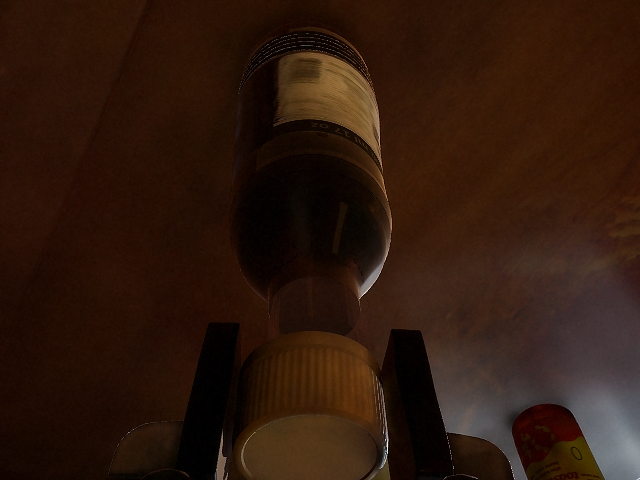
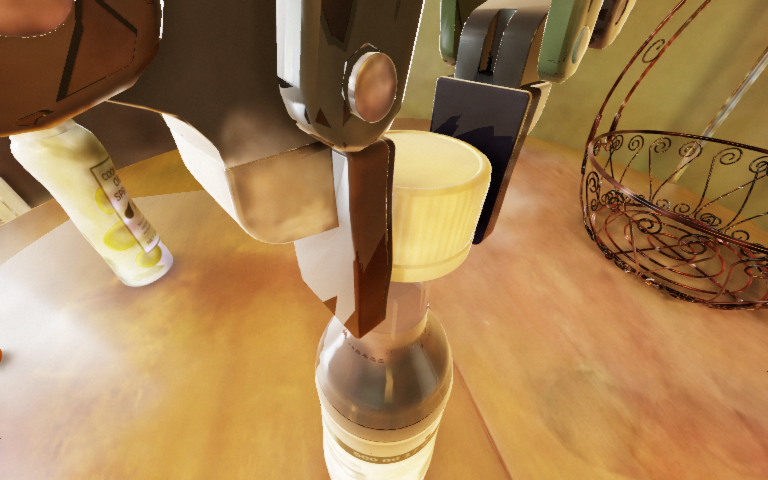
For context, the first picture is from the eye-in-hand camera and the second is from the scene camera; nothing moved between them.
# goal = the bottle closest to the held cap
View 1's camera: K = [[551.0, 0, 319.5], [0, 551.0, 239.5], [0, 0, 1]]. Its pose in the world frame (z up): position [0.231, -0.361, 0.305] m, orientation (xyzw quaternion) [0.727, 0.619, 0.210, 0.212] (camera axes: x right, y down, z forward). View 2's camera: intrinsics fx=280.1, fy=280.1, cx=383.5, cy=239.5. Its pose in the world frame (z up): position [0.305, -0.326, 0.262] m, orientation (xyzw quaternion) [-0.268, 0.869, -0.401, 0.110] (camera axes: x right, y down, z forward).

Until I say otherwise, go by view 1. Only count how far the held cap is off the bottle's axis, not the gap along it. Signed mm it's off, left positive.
2.7 mm

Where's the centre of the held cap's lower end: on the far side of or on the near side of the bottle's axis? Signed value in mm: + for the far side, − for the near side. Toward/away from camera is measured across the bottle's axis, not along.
-3.2

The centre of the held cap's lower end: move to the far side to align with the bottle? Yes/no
Yes

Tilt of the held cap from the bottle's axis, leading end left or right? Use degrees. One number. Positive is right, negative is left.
1

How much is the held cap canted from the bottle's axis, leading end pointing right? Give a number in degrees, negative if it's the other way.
1

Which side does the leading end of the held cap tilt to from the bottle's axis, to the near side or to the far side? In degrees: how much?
Near side, 1 degree
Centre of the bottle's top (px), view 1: (320, 356)
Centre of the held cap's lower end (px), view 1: (310, 381)
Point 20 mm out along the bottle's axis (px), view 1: (323, 423)
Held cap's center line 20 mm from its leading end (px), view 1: (310, 459)
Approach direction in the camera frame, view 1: [-0.04, -0.57, 0.82]
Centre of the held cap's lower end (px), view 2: (401, 232)
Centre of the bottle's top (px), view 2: (383, 262)
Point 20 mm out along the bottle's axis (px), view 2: (385, 199)
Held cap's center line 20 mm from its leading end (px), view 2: (407, 154)
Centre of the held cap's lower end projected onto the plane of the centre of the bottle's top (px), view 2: (399, 262)
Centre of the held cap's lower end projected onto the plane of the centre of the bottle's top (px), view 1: (309, 348)
